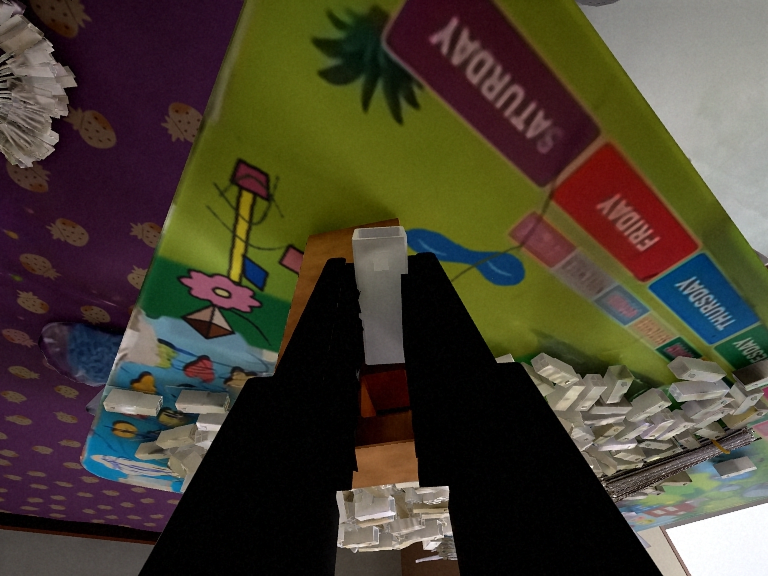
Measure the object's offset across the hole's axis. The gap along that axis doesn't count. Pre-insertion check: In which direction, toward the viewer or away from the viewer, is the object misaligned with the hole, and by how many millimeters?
Away from the viewer, 5.2 mm
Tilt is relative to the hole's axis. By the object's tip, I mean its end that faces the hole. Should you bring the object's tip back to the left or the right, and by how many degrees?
The right, 11.8°
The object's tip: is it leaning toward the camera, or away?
toward
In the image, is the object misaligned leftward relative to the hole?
No
